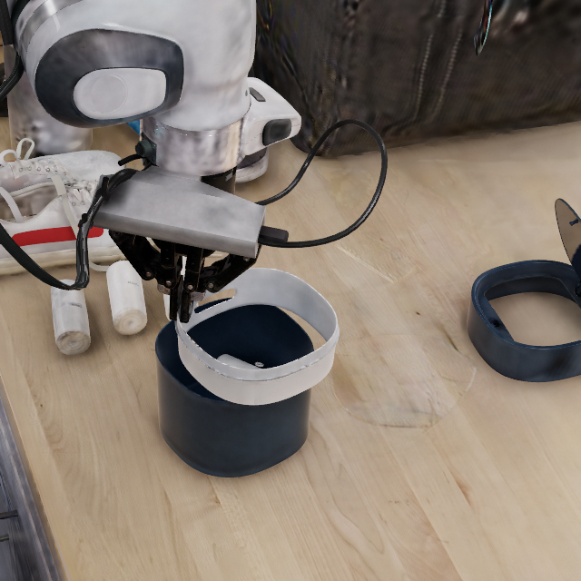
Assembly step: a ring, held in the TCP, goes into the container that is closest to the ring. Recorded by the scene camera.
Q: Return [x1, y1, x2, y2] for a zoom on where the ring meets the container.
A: [40, 220, 360, 540]
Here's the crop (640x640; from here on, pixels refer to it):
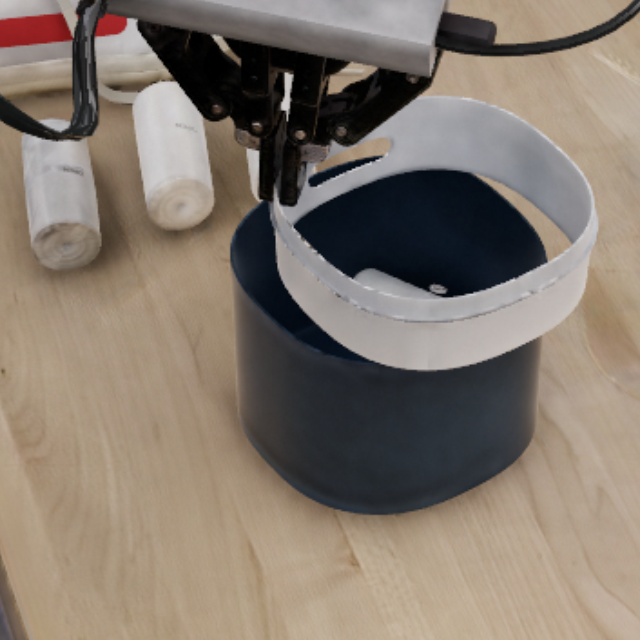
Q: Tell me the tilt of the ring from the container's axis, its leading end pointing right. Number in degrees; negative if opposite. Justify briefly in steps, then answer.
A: Leading end at [431, 266]
30 mm back along its center line: [433, 213]
If it were straight, that would be at [432, 214]
The difference has a component of 1.0 px right
At about 2.3 px/mm, that's 1.0 / 2.3 = 0.4 mm
Its top leans asin(0.4 / 30) = 1° that way, so its leading end points left
Answer: -1
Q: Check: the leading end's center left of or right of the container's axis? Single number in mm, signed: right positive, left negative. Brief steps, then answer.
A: Leading end at [431, 266], container at [388, 256]
Gap along the axis ≈ 20.4 mm
Pushed straight in, it lands at [430, 300]
Its miss has a component of 43.3 px right
Scale that way ≈ 2.24 px/mm
Offset = 43.3 / 2.24 = 19.3 mm
Answer: 19.3
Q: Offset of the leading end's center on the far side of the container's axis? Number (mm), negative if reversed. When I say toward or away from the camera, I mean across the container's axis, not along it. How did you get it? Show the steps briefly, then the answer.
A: Leading end at [431, 266], container at [388, 256]
Gap along the axis ≈ 20.4 mm
Pushed straight in, it lands at [430, 300]
Its miss has a component of 42.8 px toward the camera
Scale that way ≈ 1.5 px/mm
Offset = 42.8 / 1.5 = 28.5 mm
Answer: -28.5
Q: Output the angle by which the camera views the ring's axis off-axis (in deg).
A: 49 deg
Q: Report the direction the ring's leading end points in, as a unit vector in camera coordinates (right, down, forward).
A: [-0.05, 0.78, 0.63]
